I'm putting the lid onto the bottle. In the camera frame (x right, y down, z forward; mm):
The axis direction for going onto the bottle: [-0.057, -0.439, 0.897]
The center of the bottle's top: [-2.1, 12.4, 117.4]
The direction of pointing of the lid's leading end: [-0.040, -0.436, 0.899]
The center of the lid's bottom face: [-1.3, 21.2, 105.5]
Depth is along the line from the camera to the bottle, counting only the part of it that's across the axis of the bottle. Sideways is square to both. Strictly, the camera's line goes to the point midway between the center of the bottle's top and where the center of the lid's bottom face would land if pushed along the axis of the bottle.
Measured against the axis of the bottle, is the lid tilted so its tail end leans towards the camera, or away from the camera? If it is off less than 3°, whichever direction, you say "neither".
neither
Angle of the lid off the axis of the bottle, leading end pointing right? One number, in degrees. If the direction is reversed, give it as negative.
1
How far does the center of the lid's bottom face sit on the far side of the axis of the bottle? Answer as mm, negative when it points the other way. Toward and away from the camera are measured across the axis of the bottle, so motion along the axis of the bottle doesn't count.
2.7
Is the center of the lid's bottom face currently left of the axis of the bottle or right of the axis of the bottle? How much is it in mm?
0.2 mm left
